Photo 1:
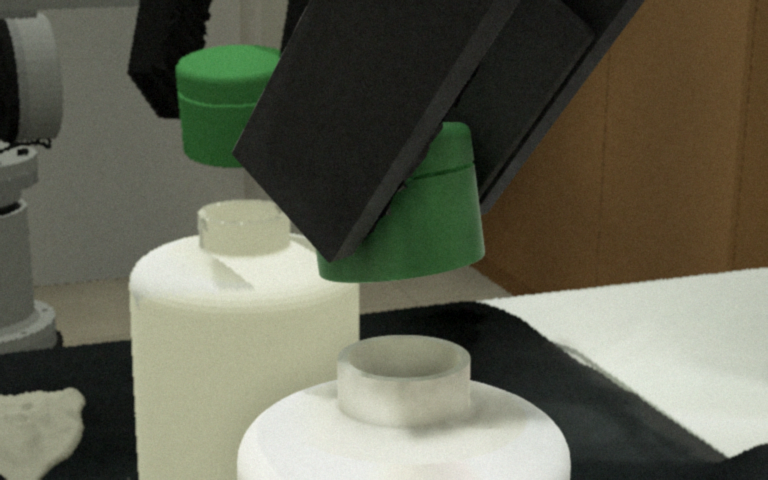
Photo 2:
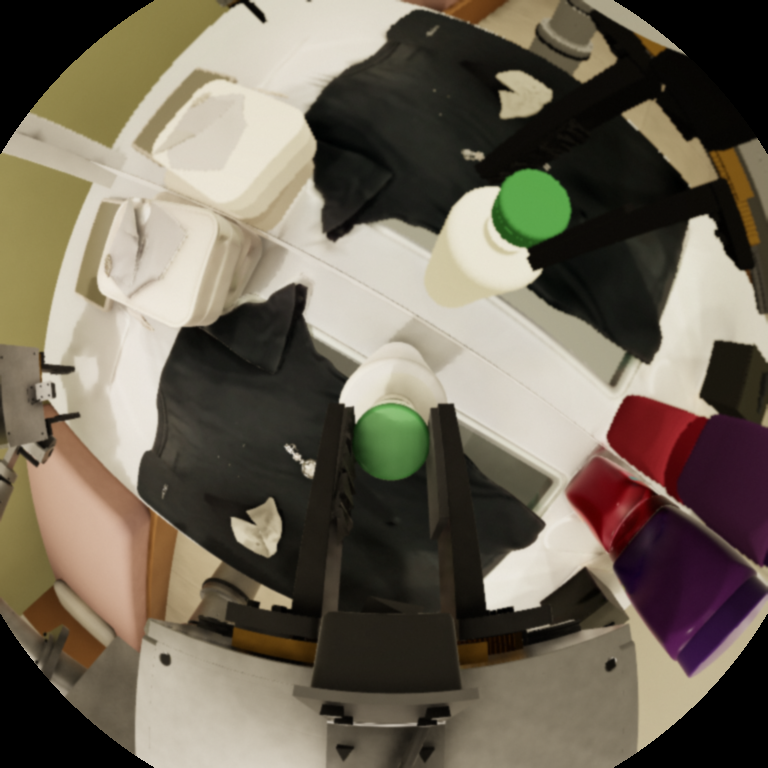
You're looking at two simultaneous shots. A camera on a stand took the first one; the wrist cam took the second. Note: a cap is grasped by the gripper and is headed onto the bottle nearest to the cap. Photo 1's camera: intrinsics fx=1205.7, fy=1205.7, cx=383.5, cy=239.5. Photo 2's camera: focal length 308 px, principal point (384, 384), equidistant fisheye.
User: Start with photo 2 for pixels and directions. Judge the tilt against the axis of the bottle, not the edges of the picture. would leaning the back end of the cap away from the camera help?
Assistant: yes
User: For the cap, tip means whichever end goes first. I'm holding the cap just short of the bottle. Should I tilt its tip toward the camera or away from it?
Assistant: Toward the camera.
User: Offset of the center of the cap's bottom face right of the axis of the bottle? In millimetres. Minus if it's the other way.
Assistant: 0
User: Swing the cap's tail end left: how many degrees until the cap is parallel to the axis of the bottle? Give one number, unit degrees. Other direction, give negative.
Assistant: 0.0
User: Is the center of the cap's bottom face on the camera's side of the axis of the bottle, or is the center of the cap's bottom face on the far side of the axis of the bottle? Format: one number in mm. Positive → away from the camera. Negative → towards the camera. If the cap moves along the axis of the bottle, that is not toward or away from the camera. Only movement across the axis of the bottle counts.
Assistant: 0
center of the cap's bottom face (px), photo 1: (402, 264)
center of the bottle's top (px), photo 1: (403, 356)
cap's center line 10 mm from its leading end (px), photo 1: (395, 213)
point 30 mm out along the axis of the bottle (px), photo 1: (404, 207)
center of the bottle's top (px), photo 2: (393, 421)
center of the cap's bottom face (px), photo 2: (391, 432)
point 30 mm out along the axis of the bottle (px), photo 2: (392, 441)
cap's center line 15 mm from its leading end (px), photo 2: (391, 438)
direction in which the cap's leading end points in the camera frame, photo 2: [0.03, -0.01, 1.00]
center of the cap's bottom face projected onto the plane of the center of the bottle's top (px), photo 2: (392, 421)
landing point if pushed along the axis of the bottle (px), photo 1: (401, 356)
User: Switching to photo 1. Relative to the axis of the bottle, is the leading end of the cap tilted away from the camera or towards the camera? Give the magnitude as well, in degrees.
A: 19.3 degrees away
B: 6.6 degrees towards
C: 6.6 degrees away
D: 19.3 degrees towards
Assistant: B
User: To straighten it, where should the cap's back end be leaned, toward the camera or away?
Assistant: It should be leaned toward the camera.
